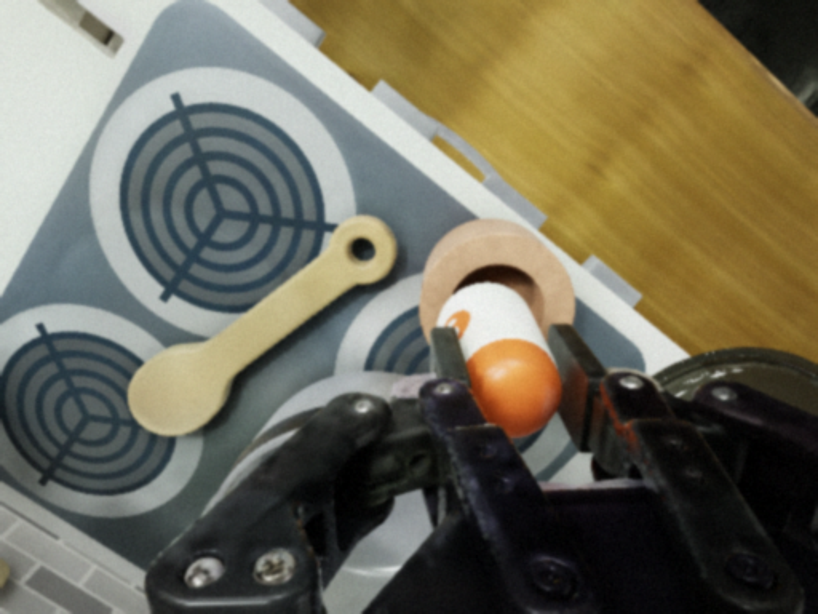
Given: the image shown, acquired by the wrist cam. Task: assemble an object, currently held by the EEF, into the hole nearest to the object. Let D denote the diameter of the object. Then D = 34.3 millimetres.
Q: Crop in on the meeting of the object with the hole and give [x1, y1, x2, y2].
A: [400, 210, 610, 420]
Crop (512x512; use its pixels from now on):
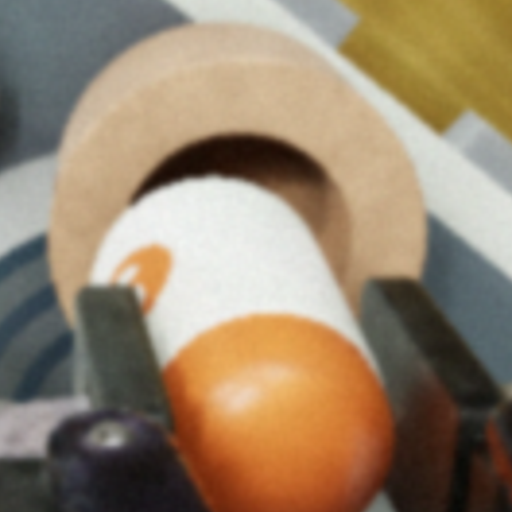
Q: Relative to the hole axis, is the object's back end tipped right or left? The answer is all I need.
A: Right
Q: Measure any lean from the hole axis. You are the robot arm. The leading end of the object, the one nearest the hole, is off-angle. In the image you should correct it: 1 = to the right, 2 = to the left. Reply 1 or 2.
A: 1
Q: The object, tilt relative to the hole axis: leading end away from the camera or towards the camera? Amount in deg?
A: 3.4° towards
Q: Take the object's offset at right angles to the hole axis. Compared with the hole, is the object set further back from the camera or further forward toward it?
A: Further back
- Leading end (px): (204, 283)
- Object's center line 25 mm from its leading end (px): (233, 351)
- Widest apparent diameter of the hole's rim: 232 px
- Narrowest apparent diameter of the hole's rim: 217 px
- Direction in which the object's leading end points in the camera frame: [-0.03, -0.33, 0.94]
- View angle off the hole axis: 18.3°
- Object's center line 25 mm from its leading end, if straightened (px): (217, 345)
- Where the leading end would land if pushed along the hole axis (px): (200, 267)
